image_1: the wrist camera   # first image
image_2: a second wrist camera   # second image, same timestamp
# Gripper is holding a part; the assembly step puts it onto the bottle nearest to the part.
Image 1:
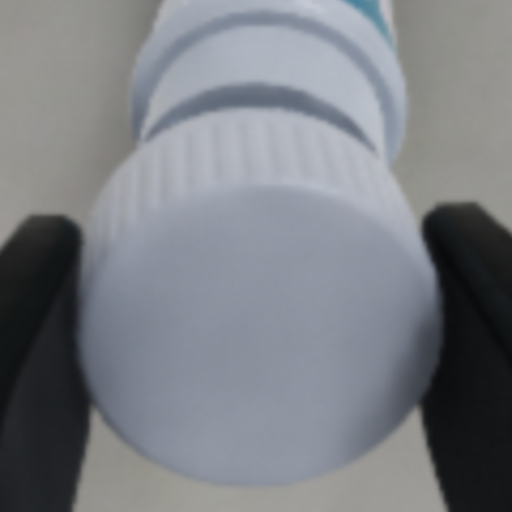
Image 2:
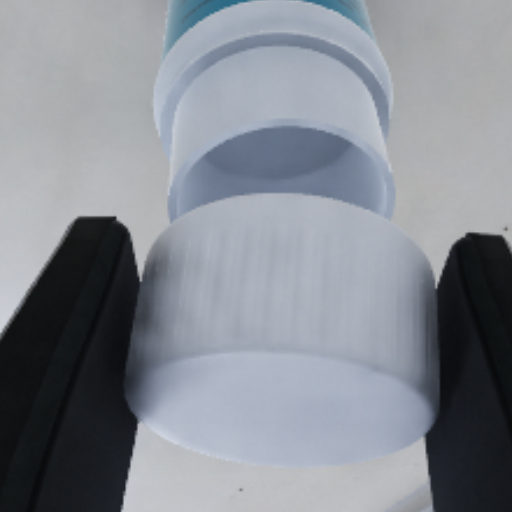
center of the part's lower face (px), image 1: (249, 260)
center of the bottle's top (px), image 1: (257, 201)
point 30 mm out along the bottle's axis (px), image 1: (238, 364)
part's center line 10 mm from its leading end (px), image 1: (255, 306)
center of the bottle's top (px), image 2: (282, 208)
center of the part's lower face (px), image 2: (289, 284)
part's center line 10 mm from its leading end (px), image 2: (284, 356)
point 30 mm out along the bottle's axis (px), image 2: (300, 404)
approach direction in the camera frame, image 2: [-0.09, -0.78, 0.62]
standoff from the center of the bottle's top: 13 mm
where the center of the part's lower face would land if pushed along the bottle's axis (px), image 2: (282, 211)
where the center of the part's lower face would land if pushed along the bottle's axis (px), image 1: (256, 198)

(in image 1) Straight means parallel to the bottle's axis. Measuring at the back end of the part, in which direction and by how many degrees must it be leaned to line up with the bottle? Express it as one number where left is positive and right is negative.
+7°

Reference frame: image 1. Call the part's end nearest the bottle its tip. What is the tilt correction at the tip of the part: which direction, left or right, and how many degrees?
Right, 7°

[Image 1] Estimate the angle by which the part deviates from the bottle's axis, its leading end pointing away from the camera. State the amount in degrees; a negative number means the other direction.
7

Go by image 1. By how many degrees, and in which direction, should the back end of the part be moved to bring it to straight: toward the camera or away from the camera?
7°, away from the camera

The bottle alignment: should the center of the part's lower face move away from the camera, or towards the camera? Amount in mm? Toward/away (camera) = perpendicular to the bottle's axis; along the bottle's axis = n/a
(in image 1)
0 mm

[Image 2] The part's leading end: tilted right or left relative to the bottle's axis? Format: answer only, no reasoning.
right
